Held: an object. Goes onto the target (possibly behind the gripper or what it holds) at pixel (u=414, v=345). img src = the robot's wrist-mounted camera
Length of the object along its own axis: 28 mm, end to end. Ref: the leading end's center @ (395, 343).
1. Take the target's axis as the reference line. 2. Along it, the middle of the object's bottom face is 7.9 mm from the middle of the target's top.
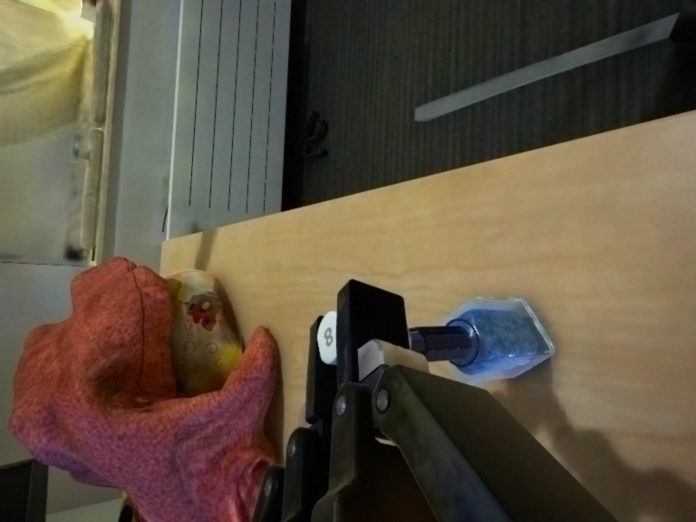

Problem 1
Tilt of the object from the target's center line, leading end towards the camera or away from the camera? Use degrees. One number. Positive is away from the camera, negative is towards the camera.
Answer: -3
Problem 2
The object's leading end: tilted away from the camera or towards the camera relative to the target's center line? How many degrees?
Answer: towards, 3°
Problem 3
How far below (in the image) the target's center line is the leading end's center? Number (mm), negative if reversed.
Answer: -0.9
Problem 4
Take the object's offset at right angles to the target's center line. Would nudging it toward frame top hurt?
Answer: Yes
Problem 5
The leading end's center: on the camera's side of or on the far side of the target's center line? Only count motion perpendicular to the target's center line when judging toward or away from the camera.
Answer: far side
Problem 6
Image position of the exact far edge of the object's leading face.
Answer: (380, 345)
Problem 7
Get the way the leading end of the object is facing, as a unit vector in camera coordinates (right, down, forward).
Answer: [0.85, 0.18, 0.50]
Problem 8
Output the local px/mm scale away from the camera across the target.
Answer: 1.9
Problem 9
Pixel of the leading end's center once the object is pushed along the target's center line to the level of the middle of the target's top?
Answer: (411, 342)
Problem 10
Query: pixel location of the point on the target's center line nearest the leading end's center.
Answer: (398, 346)
